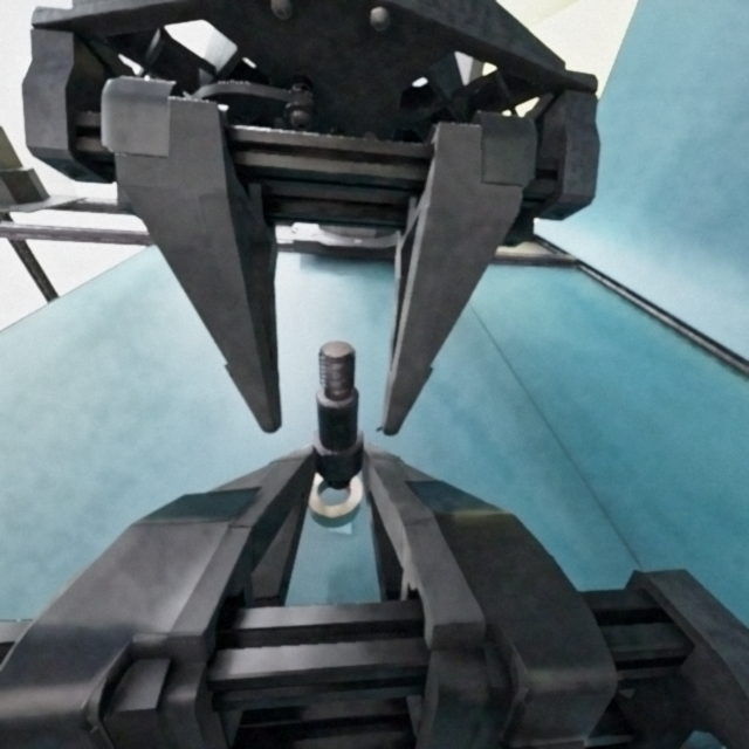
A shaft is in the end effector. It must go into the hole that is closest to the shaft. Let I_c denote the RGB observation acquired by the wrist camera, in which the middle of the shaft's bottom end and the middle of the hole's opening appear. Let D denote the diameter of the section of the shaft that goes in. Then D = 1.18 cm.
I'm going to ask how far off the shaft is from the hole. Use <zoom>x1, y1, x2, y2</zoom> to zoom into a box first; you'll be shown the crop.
<zoom>260, 400, 410, 550</zoom>
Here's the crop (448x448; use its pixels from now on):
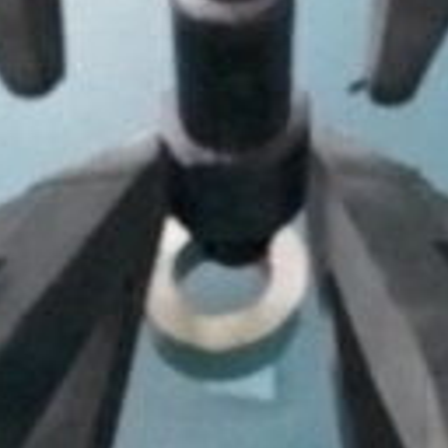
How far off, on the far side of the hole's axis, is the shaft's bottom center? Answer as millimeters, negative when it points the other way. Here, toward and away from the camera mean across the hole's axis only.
0.1
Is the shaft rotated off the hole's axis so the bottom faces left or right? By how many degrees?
0°
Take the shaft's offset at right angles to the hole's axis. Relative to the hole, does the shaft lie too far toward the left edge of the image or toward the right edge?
It lies too far toward the right edge.
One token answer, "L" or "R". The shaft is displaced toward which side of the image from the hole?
R
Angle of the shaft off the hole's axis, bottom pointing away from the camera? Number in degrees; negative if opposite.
-4
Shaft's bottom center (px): (235, 238)
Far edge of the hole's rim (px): (222, 223)
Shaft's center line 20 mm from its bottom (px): (233, 145)
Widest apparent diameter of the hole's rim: 103 px
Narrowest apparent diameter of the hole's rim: 92 px
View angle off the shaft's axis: 36°
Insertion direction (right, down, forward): [-0.07, 0.78, 0.62]
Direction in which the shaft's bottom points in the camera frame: [-0.06, 0.82, 0.57]
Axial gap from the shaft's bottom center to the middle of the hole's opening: 7.5 mm
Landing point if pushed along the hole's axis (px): (235, 266)
